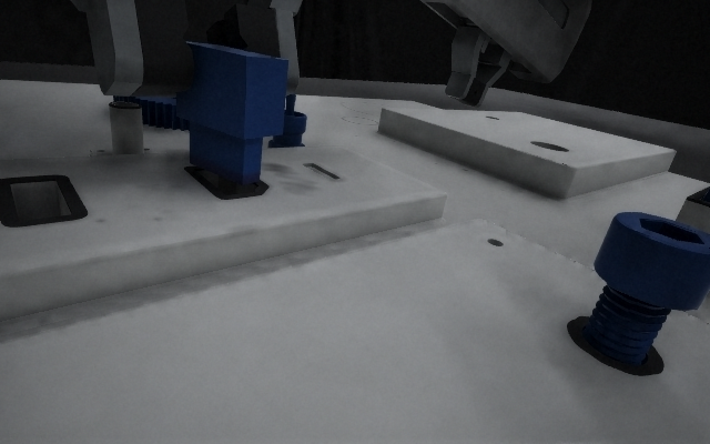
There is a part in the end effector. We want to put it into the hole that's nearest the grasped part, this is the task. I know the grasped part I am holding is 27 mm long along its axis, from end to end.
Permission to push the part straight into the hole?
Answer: Not yet. Shift the part 0.5 mm away from the camera. Then push it straight in.

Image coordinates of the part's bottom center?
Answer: [228, 171]

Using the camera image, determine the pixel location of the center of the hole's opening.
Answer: [228, 179]

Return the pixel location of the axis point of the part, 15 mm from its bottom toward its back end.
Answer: [230, 107]

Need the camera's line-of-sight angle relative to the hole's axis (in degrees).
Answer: 71

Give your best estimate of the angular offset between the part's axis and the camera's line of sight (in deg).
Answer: 71

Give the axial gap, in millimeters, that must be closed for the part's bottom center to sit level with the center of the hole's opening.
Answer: 2.2 mm

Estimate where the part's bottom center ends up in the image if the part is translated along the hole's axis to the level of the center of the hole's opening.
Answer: [227, 180]

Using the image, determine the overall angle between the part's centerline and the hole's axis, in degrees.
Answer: 0
